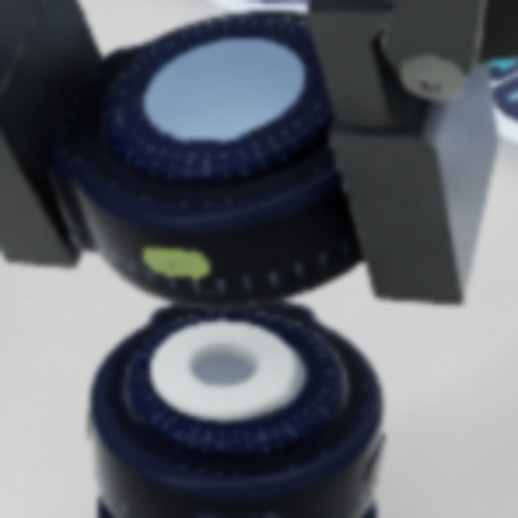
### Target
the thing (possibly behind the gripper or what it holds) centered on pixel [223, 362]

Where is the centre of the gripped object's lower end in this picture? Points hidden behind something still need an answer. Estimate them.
(241, 193)
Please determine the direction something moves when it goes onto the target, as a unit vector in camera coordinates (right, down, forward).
[0.06, 0.85, 0.52]
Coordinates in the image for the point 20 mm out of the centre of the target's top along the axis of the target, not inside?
(219, 189)
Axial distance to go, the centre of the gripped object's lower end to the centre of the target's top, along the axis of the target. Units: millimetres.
20 mm
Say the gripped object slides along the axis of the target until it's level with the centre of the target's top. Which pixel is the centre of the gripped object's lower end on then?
(242, 371)
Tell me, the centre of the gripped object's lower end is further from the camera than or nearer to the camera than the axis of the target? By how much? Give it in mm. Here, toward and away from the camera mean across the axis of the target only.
nearer, 1 mm
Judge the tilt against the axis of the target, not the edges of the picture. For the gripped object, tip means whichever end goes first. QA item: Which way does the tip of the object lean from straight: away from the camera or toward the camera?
The tip leans 8.6° away from the camera.
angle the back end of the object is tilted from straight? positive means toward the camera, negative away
+8.6°
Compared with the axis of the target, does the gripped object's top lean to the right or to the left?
left
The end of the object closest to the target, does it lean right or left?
It leans right.
